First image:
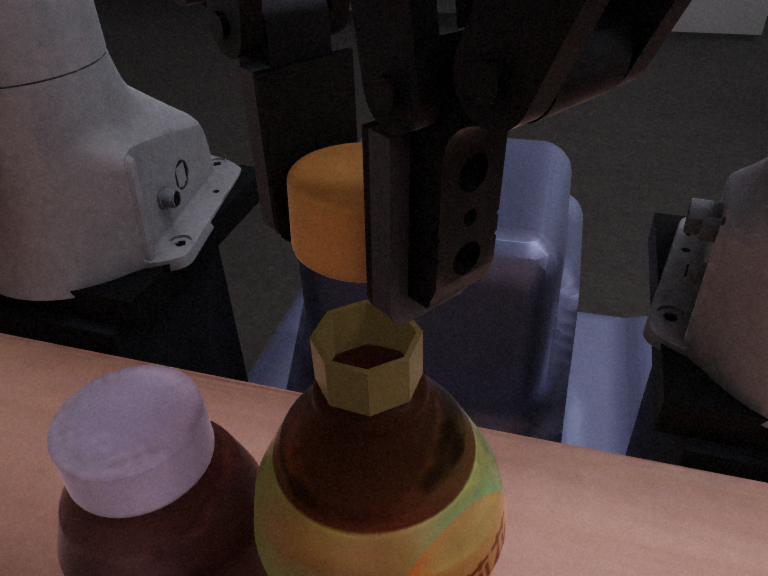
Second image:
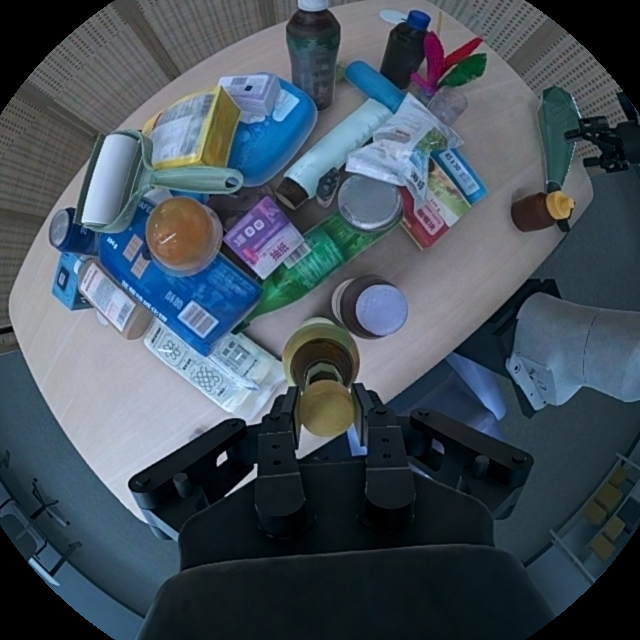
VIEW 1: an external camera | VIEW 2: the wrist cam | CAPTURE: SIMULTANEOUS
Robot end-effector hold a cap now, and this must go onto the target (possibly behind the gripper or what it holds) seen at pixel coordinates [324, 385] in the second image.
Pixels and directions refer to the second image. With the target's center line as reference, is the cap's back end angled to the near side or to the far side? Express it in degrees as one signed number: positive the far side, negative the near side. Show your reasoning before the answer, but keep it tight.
Leading end at (326,402)
10 mm back along its center line: (326,410)
If it were straight, that would be at (326,410)
The difference has a component of 0.7 px to the far side
At about 1.57 px/mm, that's 0.7 / 1.57 = 0.4 mm
Its back end leans asin(0.4 / 10) = 2° that way, so its leading end points to the near side
Final answer: 2

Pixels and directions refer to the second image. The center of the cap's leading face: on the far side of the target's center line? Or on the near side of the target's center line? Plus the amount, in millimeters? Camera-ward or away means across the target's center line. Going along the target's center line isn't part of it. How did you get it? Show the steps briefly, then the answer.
The second image: leading end at (326,402), target at (324,385)
The first image: leading end at (367,243), target at (366,334)
Let g be the gap along the axis, d the offset away from the second image's camera, and s the offset to the right in the second image
s ≈ 0.3 mm
In the second image it looks 10.3 mm out along the axis: 0.36 g + 0.93 d = 10.3
In the first image it looks 18.7 mm out along the axis: 0.76 g + 0.41 d + 0.51 s = 18.7
Solving: g = 23.3 mm, d = 2.1 mm
Final answer: Far side, 2.1 mm
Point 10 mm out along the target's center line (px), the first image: (364,299)
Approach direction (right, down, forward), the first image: [0.03, 0.80, 0.60]
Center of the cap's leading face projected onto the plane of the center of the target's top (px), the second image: (324,388)
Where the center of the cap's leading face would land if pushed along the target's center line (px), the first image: (371,329)
